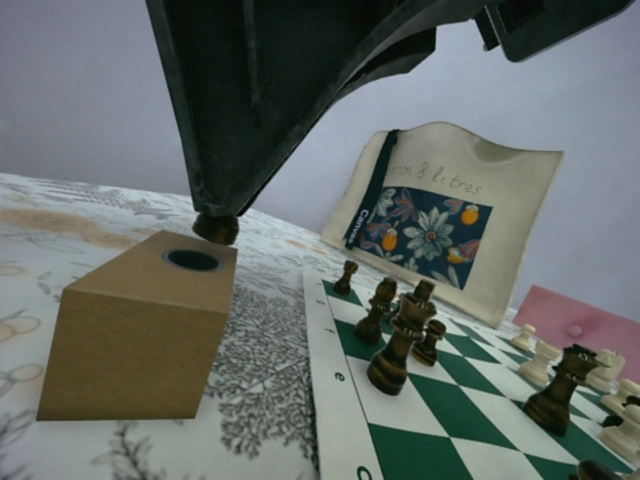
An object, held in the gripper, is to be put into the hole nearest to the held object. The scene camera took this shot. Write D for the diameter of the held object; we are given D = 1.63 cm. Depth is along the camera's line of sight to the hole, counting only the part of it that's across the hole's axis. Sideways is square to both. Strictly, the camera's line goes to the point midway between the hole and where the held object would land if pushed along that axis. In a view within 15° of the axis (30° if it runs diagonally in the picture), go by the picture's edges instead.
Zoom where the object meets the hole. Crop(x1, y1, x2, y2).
crop(160, 190, 280, 310)
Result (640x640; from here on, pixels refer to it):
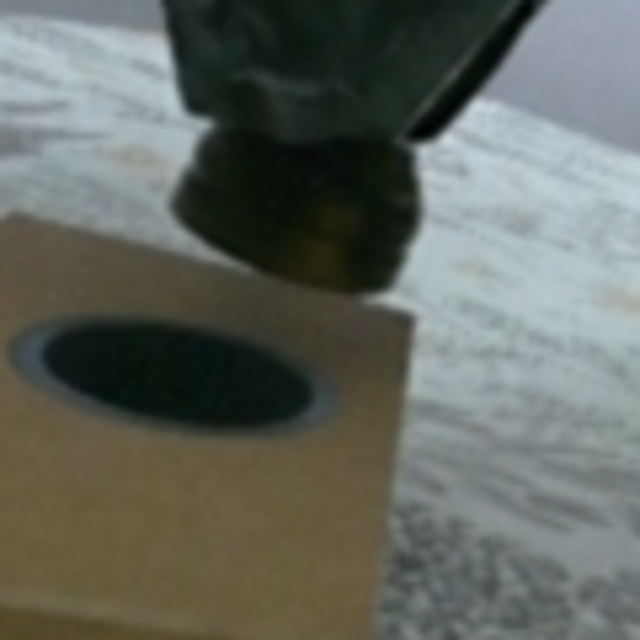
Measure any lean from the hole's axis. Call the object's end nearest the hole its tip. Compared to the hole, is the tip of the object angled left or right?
Left.
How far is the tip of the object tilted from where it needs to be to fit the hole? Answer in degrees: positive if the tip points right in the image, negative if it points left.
-7°
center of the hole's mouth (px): (184, 373)
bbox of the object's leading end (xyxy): [164, 196, 393, 300]
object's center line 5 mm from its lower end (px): (312, 186)
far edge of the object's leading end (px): (291, 219)
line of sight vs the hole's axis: 69°
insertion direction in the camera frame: [-0.35, 0.93, 0.14]
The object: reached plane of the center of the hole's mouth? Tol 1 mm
no
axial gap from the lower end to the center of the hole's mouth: 11 mm
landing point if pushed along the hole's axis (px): (245, 378)
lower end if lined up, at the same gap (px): (224, 237)
